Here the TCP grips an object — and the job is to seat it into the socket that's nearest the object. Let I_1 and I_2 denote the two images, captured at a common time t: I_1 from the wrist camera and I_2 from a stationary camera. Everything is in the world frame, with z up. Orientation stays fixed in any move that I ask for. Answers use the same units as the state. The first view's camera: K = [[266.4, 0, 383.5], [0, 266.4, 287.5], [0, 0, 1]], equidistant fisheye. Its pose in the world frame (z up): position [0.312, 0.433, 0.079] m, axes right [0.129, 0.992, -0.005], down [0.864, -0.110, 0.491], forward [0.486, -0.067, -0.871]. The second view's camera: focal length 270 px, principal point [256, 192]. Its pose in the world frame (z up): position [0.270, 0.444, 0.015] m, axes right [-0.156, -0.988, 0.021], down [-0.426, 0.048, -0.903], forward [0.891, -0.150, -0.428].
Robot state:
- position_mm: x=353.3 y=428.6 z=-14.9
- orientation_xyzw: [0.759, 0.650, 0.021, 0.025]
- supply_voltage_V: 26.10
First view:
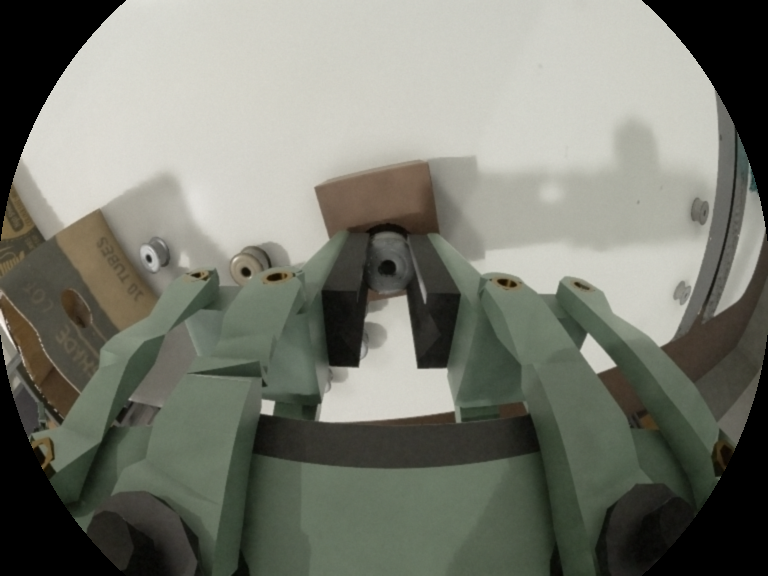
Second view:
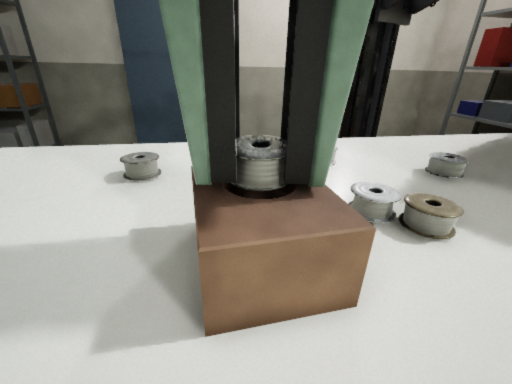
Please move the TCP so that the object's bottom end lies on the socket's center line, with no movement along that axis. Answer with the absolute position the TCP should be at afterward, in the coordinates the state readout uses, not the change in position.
x=351.8 y=428.7 z=-14.9

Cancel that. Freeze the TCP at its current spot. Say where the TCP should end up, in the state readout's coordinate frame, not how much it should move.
x=353.3 y=428.6 z=-14.9

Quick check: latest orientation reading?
[0.759, 0.650, 0.021, 0.025]
